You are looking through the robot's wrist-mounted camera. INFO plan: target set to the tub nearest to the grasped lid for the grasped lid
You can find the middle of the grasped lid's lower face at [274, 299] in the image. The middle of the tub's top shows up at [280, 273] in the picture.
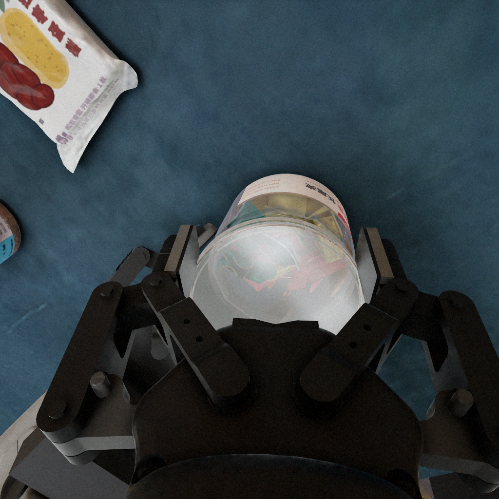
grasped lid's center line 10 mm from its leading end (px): [274, 308]
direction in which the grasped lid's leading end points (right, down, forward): [0.05, -0.38, 0.92]
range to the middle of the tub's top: 23.0 cm
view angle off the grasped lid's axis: 30.5°
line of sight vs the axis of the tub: 35.4°
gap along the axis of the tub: 31.2 mm
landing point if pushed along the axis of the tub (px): [278, 268]
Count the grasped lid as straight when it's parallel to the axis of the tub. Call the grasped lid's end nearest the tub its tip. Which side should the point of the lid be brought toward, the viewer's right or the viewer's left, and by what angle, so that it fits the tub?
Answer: The viewer's right, 5.2°
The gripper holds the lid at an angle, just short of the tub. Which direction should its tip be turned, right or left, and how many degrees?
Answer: Right, 5.2 degrees
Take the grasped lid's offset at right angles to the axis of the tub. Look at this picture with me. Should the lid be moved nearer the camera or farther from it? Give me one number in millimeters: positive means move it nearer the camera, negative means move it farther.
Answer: -3.6 mm
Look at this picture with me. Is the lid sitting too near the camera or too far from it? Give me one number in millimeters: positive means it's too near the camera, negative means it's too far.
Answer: +3.6 mm
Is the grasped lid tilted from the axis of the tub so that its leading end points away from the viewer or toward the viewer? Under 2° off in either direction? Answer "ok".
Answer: away
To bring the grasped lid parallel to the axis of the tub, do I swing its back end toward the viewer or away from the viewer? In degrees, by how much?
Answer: 9.5° away
